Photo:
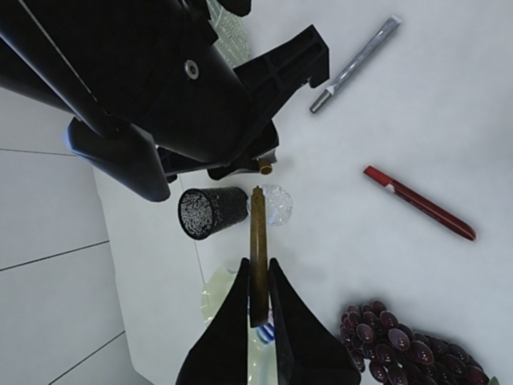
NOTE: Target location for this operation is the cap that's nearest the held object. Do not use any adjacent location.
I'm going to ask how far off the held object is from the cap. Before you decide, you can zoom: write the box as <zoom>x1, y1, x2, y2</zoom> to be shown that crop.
<zoom>210, 130, 310, 230</zoom>
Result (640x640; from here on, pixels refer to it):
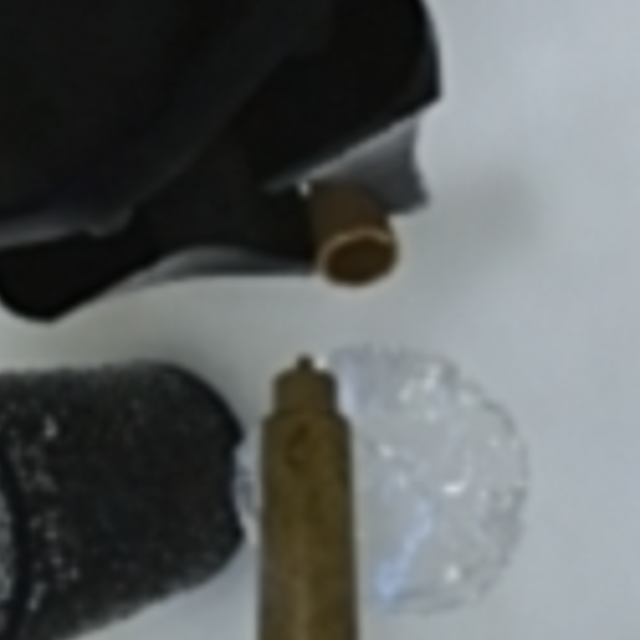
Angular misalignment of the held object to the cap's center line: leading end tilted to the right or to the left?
right
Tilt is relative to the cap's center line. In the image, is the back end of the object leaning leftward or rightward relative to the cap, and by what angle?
Leftward, 8°
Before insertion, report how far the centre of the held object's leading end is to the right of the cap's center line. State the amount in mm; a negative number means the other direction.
-12.0
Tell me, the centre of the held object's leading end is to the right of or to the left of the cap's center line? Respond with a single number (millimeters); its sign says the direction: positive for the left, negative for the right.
12.0
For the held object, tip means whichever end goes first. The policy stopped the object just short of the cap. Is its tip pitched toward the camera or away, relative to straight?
Its tip is pitched toward the camera.
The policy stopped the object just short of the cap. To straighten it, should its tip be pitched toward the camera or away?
Its tip should be pitched away from the camera.
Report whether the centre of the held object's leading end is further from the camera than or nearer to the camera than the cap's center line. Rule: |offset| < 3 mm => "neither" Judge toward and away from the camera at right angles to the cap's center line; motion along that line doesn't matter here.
neither
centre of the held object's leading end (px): (305,356)
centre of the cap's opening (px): (359,260)
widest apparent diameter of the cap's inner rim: 70 px
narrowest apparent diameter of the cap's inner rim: 46 px
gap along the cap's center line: 17.1 mm
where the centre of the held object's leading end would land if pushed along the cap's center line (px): (290,277)
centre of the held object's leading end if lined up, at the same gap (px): (377,339)
